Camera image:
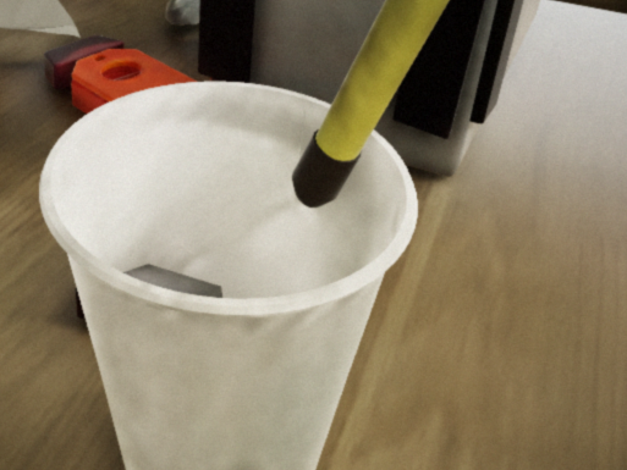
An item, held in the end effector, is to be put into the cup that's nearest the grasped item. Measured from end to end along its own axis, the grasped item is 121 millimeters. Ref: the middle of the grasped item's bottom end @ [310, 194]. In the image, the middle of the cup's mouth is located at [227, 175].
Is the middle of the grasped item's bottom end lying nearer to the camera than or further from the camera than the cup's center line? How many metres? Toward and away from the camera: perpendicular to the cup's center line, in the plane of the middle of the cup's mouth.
nearer, 0.008 m
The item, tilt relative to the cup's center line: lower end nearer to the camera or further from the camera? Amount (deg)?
further, 1°
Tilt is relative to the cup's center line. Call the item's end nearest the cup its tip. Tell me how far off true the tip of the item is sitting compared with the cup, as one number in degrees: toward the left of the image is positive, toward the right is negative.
18°
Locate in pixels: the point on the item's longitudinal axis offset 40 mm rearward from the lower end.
[396, 36]
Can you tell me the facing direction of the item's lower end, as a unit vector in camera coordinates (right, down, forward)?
[-0.36, 0.71, 0.61]
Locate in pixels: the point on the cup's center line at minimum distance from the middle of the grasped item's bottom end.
[227, 169]
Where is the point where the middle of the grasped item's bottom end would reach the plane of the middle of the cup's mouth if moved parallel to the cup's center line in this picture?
[309, 201]
